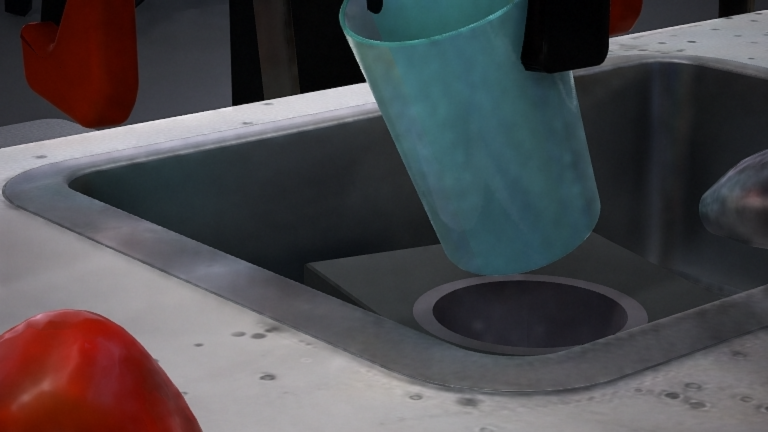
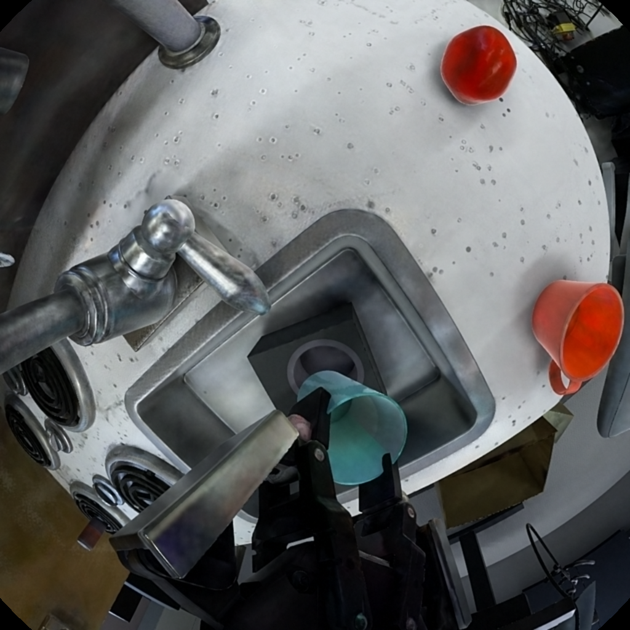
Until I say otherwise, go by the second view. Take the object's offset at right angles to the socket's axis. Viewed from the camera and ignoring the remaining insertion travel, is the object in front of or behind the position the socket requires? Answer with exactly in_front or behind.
behind
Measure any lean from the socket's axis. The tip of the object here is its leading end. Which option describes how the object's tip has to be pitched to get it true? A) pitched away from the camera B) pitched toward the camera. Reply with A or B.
B
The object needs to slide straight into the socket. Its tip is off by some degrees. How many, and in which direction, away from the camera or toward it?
17.4 degrees, away from the camera.
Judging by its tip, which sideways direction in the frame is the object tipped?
Left
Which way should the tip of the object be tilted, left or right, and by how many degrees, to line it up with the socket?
Right, 17.7 degrees
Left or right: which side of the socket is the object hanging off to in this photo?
right
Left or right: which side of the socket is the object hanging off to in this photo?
right
